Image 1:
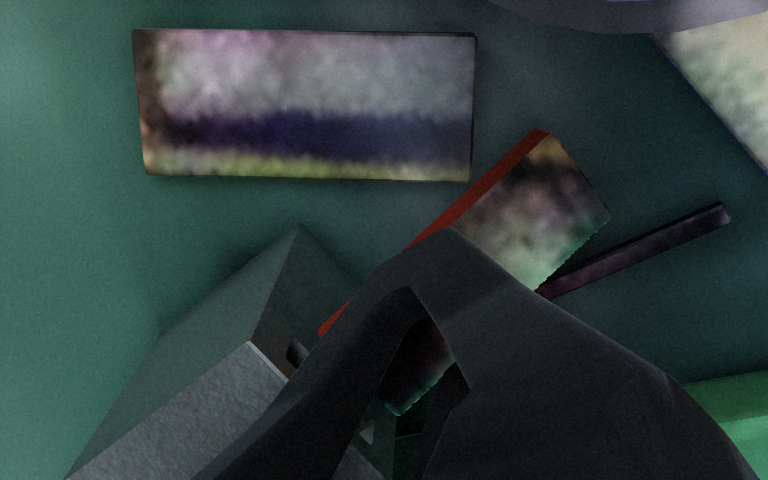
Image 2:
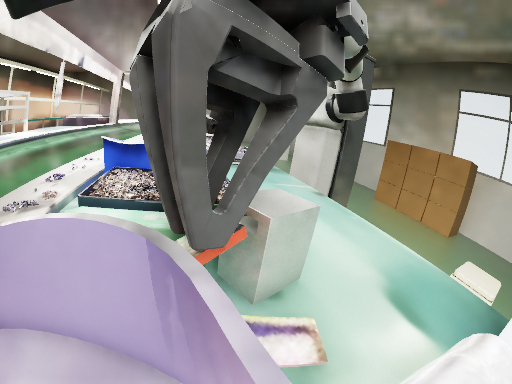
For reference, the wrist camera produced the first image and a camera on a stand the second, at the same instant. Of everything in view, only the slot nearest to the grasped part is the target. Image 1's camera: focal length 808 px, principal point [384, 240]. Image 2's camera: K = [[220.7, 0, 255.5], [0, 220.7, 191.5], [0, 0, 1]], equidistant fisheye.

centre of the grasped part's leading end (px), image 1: [357, 375]
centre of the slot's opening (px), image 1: [331, 390]
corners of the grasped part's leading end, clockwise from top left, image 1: [314, 330], [387, 402], [399, 420], [323, 346]
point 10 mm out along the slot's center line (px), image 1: [381, 354]
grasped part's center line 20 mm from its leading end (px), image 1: [450, 288]
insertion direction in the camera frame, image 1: [-0.76, 0.58, 0.27]
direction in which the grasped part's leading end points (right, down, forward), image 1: [-0.73, 0.68, -0.03]
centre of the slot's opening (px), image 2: [242, 220]
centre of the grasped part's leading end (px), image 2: [234, 225]
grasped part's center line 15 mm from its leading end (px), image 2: [207, 241]
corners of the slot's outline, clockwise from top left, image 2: [230, 205], [258, 221], [256, 235], [229, 218]
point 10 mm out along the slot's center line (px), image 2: [225, 223]
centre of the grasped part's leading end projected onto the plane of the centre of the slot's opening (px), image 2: [239, 224]
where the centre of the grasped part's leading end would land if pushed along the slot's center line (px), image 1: [340, 387]

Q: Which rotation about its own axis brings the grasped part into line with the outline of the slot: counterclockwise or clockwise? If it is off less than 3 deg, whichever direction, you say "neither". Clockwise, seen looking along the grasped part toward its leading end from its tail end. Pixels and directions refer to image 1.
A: clockwise

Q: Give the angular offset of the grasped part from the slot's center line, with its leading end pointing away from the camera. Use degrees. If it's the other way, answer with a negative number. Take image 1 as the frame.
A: -17

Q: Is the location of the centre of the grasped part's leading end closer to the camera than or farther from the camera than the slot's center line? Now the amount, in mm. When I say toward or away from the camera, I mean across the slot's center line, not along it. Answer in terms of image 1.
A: 3 mm farther

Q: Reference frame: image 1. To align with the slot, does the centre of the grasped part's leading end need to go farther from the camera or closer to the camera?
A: closer

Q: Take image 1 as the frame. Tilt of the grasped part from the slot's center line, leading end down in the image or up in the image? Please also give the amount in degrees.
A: 7 deg down
